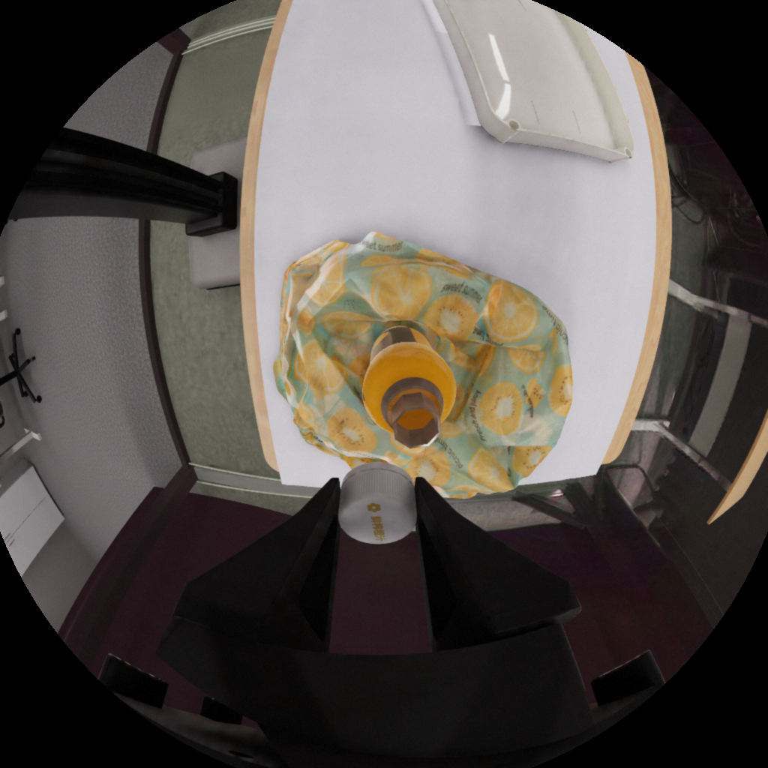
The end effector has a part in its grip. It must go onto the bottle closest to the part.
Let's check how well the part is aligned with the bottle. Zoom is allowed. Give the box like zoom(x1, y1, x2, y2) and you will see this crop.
zoom(310, 360, 490, 540)
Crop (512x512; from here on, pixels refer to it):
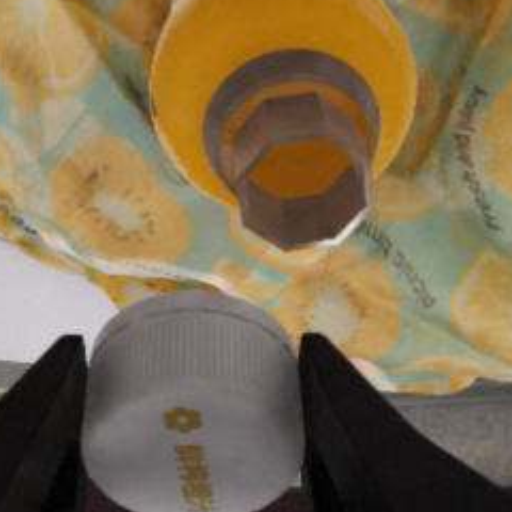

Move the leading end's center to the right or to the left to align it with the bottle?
right

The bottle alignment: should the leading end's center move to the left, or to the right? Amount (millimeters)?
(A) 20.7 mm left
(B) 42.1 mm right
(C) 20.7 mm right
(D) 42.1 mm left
C

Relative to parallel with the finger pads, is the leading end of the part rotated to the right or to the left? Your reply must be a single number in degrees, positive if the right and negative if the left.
1

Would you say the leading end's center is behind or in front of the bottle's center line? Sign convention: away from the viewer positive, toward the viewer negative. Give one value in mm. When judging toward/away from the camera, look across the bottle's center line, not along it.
9.0

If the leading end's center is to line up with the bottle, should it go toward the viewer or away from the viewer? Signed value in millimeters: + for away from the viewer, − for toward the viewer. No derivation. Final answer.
-9.0

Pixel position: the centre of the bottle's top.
(306, 193)

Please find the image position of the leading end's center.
(193, 367)

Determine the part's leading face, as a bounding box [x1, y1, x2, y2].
[90, 289, 297, 433]

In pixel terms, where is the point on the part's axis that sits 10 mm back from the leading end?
(193, 416)

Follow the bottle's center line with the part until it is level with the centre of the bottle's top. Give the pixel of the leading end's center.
(195, 245)

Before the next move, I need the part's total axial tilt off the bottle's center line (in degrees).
1°
